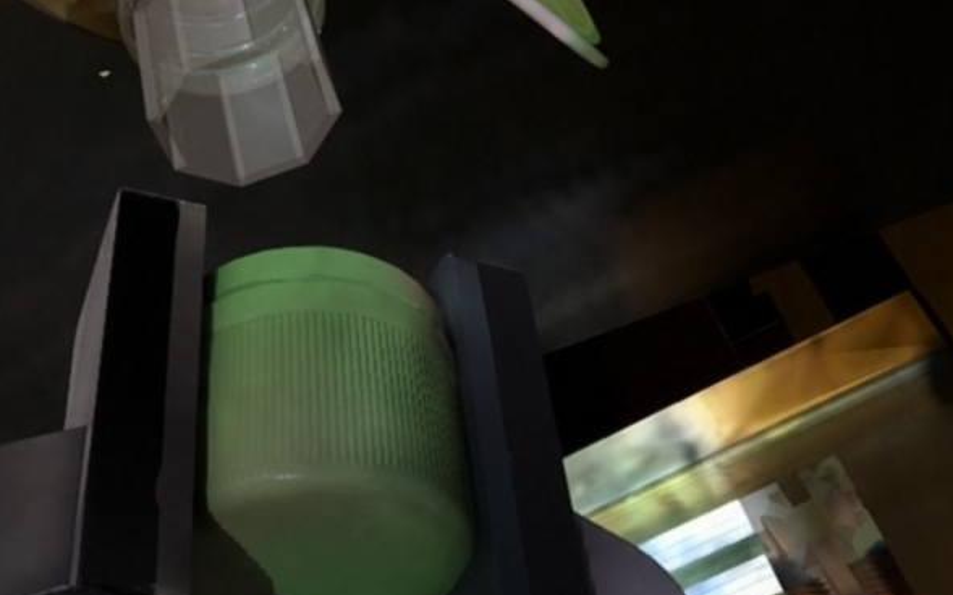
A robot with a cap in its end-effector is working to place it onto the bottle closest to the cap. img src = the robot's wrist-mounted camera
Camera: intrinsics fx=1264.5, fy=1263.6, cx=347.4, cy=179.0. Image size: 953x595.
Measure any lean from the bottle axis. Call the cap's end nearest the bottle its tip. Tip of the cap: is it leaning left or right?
Right.
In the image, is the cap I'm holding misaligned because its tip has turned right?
Yes
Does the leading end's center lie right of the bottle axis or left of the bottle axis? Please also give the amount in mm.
0.5 mm right
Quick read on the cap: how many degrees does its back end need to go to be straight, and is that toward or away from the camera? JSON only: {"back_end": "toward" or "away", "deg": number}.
{"back_end": "away", "deg": 3}
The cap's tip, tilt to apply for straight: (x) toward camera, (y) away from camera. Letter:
x
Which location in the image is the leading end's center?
(303, 343)
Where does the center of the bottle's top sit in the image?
(246, 115)
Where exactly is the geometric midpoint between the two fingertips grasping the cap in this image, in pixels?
(295, 296)
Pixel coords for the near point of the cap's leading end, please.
(282, 245)
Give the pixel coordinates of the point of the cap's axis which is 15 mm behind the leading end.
(309, 487)
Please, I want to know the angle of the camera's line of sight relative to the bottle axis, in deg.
41
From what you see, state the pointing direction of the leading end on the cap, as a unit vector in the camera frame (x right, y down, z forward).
[-0.06, -0.67, 0.74]
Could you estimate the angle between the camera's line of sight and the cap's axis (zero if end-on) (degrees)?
50
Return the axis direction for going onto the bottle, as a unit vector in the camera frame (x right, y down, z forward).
[-0.20, -0.68, 0.70]
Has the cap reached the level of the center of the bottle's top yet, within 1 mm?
no
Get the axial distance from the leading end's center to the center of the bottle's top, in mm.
31.3
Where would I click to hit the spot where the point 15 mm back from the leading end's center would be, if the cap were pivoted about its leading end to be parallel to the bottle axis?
(335, 487)
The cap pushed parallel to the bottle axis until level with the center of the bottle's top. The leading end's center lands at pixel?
(251, 115)
